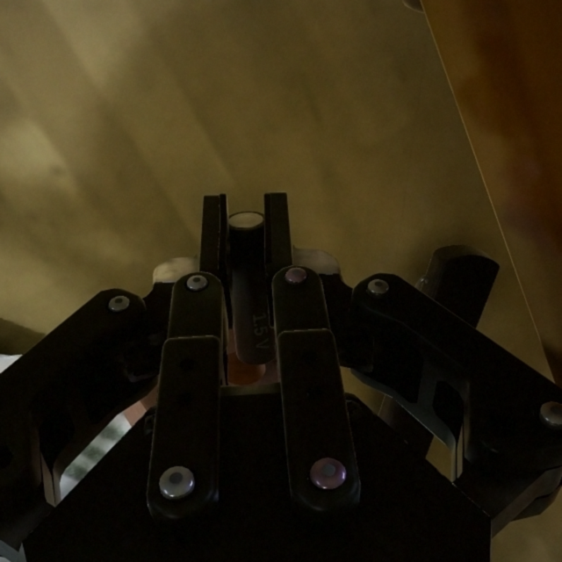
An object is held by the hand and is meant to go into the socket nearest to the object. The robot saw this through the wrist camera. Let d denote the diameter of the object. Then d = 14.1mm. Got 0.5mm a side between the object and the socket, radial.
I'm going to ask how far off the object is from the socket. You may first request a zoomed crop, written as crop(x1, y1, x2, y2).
crop(130, 170, 380, 420)
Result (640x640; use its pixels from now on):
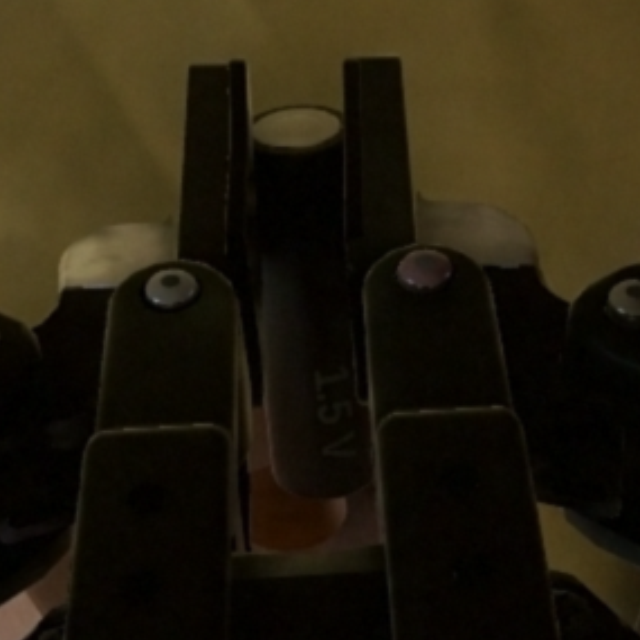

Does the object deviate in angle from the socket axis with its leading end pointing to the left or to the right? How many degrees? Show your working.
Leading end at [327, 476]
50 mm back along its center line: [296, 130]
If it were straight, that would be at [340, 164]
The difference has a component of 45.0 px to the left
At about 8.77 px/mm, that's 45.0 / 8.77 = 5.1 mm
Its back end leans asin(5.1 / 50) = 6° that way, so its leading end points to the right
Final answer: 6° right

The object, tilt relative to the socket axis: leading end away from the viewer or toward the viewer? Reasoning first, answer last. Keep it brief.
If it were straight, the object would be seen about 44° from end-on
It's seen about 53° from end-on
Its back end leans 53 - 44 = 9° away from the viewer, so its leading end points toward the viewer
Final answer: Toward

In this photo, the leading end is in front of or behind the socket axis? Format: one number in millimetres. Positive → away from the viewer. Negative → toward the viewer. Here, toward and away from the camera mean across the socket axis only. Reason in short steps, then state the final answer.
Leading end at [327, 476], socket at [287, 506]
Gap along the axis ≈ 0.8 mm
Pushed straight in, it lands at [327, 481]
Its miss has a component of 26.1 px away from the viewer
Scale that way ≈ 5.64 px/mm
Offset = 26.1 / 5.64 = 4.6 mm
Final answer: 4.6

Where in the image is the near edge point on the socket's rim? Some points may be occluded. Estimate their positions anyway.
[285, 551]

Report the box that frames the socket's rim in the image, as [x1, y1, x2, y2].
[228, 463, 346, 550]

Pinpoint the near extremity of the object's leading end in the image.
[326, 509]

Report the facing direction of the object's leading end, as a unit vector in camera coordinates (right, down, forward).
[0.05, 0.86, 0.51]

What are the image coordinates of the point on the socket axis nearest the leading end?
[287, 501]
